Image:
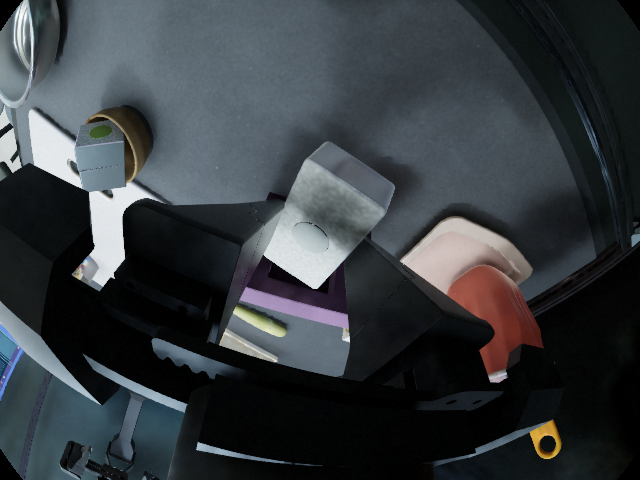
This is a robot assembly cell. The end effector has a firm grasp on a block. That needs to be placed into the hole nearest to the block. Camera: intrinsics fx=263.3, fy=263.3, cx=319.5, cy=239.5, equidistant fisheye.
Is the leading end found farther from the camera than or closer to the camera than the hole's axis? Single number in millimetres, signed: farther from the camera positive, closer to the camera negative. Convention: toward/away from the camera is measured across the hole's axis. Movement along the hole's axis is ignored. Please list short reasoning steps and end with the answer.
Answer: Leading end at [296, 260], hole at [304, 269]
Gap along the axis ≈ 12.1 mm
Pushed straight in, it lands at [292, 272]
Its miss has a component of 6.7 px closer to the camera
Scale that way ≈ 1.29 px/mm
Offset = 6.7 / 1.29 = 5.2 mm
So: -5.2
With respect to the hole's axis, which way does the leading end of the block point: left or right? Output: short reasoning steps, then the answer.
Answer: Leading end at [296, 260]
50 mm back along its center line: [333, 205]
If it were straight, that would be at [321, 195]
The difference has a component of 14.8 px right
At about 2.25 px/mm, that's 14.8 / 2.25 = 6.6 mm
Its tail end leans asin(6.6 / 50) = 8° that way, so its leading end points left
So: Left
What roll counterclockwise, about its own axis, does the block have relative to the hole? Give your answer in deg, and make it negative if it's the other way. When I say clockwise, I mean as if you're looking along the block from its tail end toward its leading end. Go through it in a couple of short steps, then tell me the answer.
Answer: Across its leading end, its midline runs from [271, 243] to [322, 277]
Matched to the hole, that would run from [268, 249] to [324, 270]
So it's rolled about 16° clockwise
So: -16
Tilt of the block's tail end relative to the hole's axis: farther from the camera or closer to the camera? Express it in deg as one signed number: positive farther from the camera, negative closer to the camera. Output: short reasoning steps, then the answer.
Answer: Leading end at [296, 260]
50 mm back along its center line: [333, 205]
If it were straight, that would be at [321, 195]
The difference has a component of 3.9 px closer to the camera
At about 1.36 px/mm, that's 3.9 / 1.36 = 2.9 mm
Its tail end leans asin(2.9 / 50) = 3° that way, so its leading end points farther from the camera
So: -3
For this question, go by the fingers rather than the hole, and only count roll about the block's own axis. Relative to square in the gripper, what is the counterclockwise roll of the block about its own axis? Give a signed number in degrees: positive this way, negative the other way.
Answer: -16
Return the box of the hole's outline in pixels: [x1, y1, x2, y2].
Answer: [267, 244, 337, 295]
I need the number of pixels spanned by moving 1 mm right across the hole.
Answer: 1.6
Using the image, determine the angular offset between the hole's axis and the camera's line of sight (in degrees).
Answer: 37 degrees
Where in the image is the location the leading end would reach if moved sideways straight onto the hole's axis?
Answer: [309, 258]
